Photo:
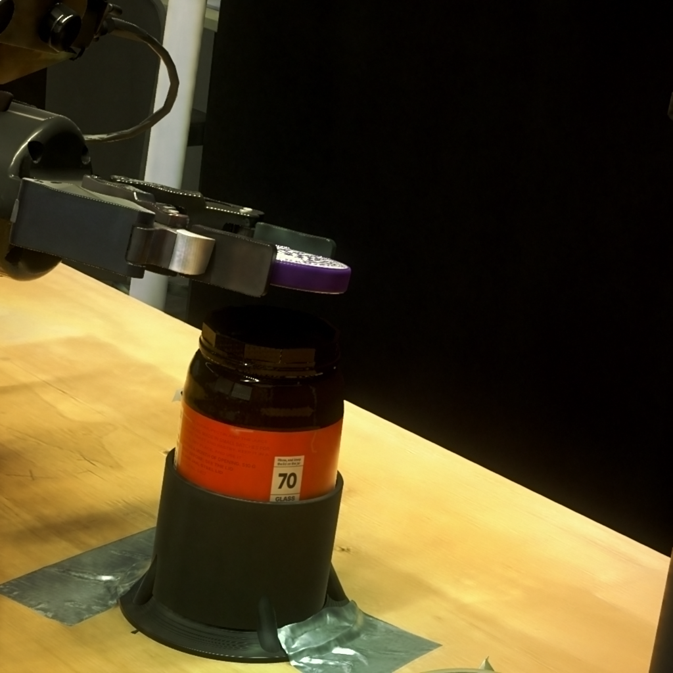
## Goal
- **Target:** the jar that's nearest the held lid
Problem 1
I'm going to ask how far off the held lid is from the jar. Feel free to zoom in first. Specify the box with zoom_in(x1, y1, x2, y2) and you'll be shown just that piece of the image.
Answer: zoom_in(150, 200, 390, 440)
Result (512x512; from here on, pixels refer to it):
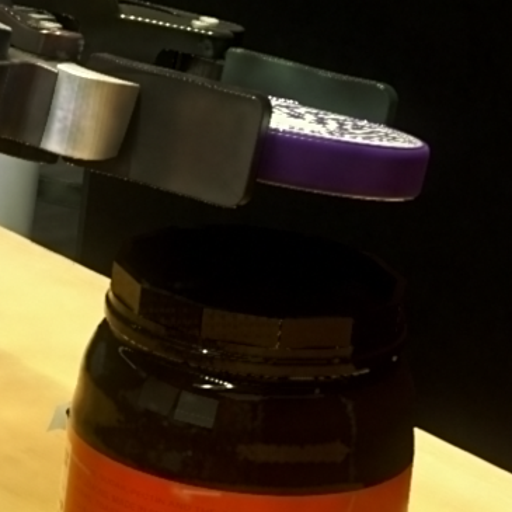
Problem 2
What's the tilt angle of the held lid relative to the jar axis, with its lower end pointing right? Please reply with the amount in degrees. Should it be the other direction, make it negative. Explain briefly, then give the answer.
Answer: Lower end at [257, 160]
10 mm back along its center line: [267, 111]
If it were straight, that would be at [263, 112]
The difference has a component of 4.7 px right
At about 5.06 px/mm, that's 4.7 / 5.06 = 0.9 mm
Its back end leans asin(0.9 / 10) = 5° that way, so its lower end points left
Answer: -5
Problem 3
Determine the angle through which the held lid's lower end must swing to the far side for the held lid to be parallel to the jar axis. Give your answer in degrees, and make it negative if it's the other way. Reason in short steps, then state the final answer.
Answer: Lower end at [257, 160]
10 mm back along its center line: [267, 111]
If it were straight, that would be at [263, 112]
The difference has a component of 2.3 px to the far side
At about 1.36 px/mm, that's 2.3 / 1.36 = 1.7 mm
Its back end leans asin(1.7 / 10) = 10° that way, so its lower end points to the near side
Answer: 10
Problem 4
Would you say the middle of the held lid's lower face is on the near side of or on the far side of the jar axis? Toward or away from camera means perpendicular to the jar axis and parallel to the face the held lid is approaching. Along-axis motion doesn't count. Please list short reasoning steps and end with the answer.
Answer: Lower end at [257, 160], jar at [261, 269]
Gap along the axis ≈ 24.0 mm
Pushed straight on, it lands at [244, 275]
Its miss has a component of 7.5 px to the near side
Scale that way ≈ 1.53 px/mm
Offset = 7.5 / 1.53 = 4.9 mm
Answer: near side
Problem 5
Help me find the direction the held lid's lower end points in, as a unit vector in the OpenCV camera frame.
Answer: [-0.21, 0.97, 0.14]
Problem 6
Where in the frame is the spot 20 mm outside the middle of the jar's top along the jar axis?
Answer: [272, 175]
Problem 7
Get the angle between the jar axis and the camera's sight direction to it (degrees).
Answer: 72 degrees
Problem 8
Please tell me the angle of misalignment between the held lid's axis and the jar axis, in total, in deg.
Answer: 11 degrees
